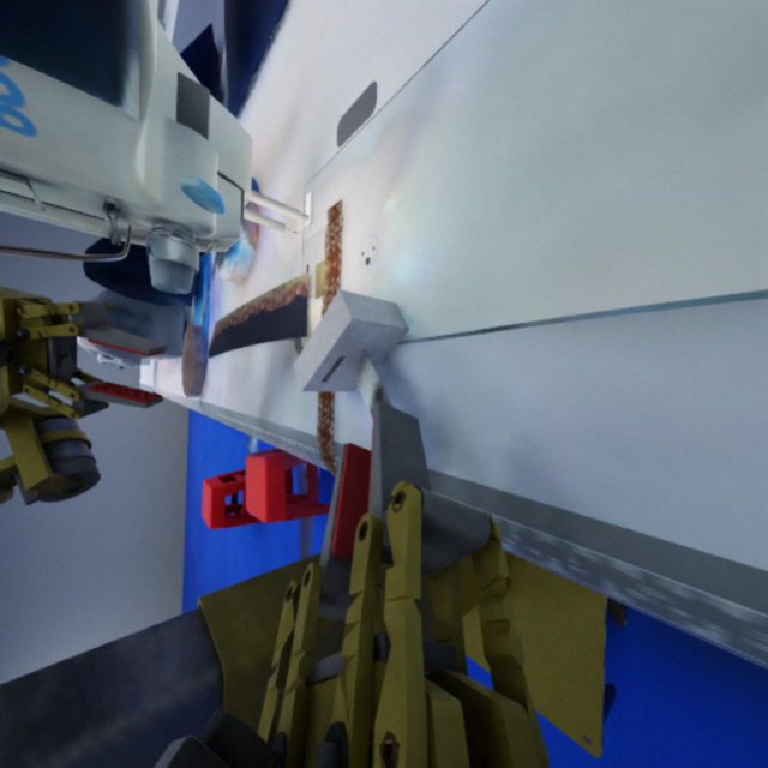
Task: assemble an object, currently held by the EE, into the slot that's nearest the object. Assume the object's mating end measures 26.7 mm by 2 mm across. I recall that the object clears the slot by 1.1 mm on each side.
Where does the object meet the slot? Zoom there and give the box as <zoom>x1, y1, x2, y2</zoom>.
<zoom>280, 310, 400, 430</zoom>
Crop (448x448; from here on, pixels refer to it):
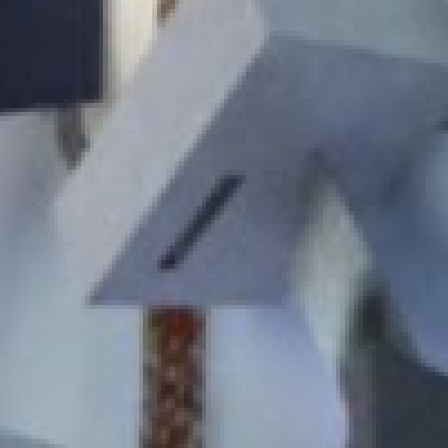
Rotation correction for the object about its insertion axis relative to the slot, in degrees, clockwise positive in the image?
+14
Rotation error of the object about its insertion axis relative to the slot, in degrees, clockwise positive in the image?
-14
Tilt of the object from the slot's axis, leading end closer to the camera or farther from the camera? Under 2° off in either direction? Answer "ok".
Farther
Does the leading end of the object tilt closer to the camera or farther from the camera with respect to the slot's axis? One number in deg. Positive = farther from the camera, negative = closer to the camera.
14
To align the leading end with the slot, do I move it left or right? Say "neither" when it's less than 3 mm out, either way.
Left
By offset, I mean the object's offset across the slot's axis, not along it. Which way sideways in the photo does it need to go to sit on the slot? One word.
left
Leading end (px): [298, 206]
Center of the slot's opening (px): [199, 224]
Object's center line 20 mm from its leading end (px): [329, 286]
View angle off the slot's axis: 58°
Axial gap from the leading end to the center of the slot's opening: 4.0 mm
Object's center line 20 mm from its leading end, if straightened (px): [335, 300]
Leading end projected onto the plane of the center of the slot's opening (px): [291, 188]
